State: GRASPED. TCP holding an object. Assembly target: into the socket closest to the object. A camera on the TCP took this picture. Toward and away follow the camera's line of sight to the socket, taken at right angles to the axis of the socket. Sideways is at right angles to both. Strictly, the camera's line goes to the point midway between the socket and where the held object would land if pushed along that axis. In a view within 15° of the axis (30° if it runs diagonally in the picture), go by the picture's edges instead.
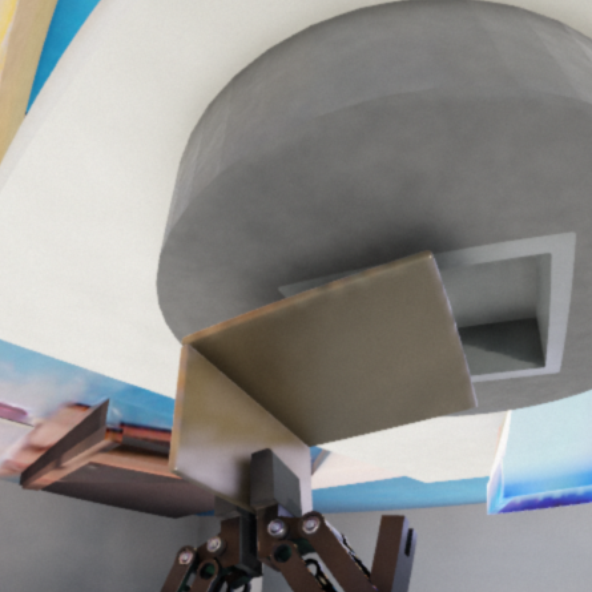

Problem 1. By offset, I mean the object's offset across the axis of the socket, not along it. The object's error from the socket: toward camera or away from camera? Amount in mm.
Toward camera, 21.3 mm.
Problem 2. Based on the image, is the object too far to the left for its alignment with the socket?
Yes
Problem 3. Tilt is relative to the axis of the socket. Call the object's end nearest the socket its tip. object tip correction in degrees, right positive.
7
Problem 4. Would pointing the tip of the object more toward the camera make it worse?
No
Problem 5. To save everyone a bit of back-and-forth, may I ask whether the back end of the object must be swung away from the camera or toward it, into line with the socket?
Away
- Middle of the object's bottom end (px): x=351, y=371
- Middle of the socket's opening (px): x=449, y=335
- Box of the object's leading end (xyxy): [180, 247, 476, 442]
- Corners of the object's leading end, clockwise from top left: x=180, y=336, x=430, y=247, x=476, y=400, x=303, y=442
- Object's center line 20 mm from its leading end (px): x=357, y=430
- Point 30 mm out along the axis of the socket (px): x=456, y=415
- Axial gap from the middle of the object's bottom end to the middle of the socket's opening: 0.0213 m
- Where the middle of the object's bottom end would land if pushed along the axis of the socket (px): x=350, y=311
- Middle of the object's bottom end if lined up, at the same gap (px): x=454, y=391
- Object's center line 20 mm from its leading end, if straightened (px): x=351, y=434
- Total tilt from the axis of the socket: 12°
